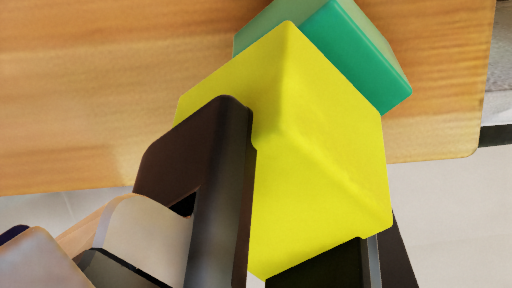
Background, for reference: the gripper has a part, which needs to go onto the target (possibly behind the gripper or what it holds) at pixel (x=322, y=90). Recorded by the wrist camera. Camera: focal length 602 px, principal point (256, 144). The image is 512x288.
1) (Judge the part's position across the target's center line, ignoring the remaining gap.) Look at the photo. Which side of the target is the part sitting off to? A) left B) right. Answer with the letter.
A
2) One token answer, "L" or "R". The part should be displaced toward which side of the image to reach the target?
R
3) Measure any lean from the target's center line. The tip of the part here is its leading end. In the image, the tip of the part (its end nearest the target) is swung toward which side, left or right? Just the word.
right
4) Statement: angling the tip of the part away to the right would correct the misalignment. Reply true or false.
false
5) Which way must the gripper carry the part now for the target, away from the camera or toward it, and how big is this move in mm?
Away from the camera, 4 mm.
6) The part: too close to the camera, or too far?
Too close
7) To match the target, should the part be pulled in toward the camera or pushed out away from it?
Pushed out
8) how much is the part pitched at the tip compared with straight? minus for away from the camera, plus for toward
+11°
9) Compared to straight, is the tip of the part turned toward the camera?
Yes
